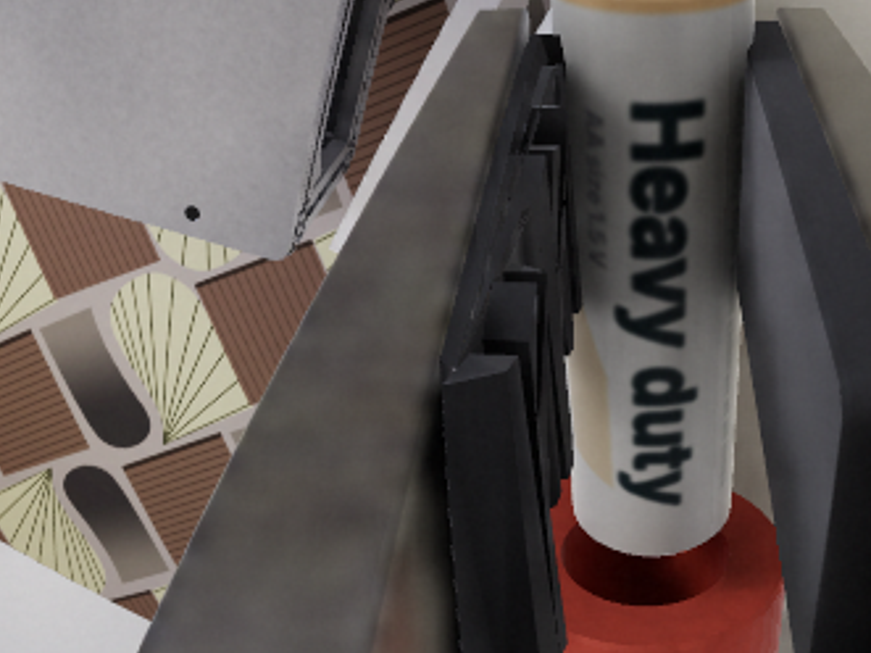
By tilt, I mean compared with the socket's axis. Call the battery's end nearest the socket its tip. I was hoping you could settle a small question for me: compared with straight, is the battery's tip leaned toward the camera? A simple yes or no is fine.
No
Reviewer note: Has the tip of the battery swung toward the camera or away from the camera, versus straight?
The tip has swung 5° away from the camera.
